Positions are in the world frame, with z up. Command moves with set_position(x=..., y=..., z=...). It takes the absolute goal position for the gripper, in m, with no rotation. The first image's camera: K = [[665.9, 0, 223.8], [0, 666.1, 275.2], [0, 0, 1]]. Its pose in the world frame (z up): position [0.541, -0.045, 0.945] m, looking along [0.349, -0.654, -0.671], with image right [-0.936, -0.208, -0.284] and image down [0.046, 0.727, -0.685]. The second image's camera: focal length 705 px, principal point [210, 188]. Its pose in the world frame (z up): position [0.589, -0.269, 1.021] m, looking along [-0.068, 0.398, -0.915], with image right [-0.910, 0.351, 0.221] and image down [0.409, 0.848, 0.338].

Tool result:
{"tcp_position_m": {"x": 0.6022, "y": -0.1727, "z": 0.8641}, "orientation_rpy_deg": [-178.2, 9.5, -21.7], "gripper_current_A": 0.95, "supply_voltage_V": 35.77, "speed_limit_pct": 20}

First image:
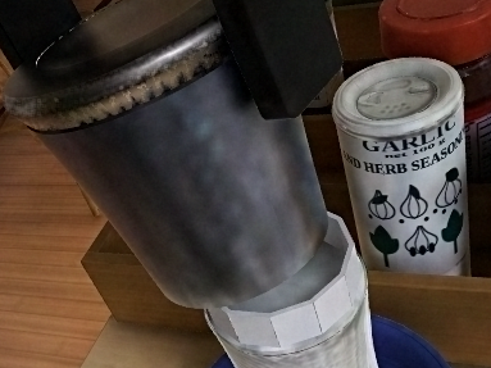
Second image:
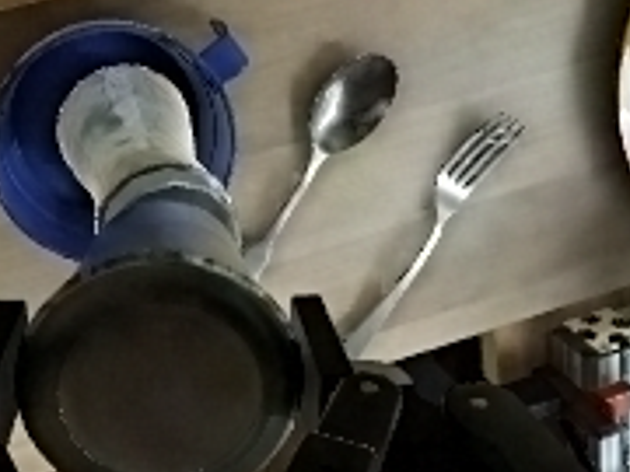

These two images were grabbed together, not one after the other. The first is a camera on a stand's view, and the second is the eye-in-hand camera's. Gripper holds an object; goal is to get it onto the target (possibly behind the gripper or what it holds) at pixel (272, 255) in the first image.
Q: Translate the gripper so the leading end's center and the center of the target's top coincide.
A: set_position(x=0.5960, y=-0.1761, z=0.8565)
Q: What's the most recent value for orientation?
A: [-178.2, 9.5, -21.7]
